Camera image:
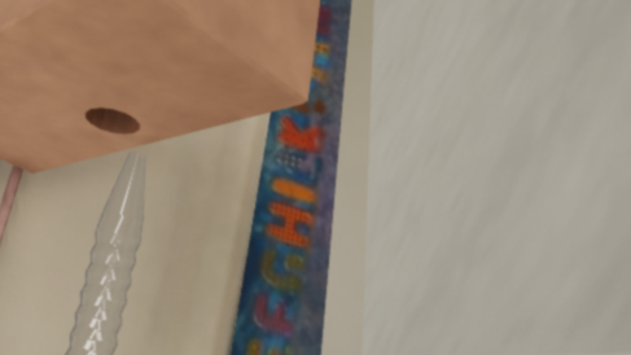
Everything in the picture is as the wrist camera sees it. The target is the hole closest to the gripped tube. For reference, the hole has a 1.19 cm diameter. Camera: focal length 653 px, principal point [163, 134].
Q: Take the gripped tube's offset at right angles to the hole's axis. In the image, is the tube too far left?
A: No
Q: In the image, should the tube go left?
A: Yes
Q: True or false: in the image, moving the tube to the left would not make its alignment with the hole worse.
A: True
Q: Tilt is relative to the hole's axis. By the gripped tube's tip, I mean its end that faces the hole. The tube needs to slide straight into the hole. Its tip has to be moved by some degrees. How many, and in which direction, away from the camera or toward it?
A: 5 degrees, away from the camera.
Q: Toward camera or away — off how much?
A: 2.9 mm away from the camera.
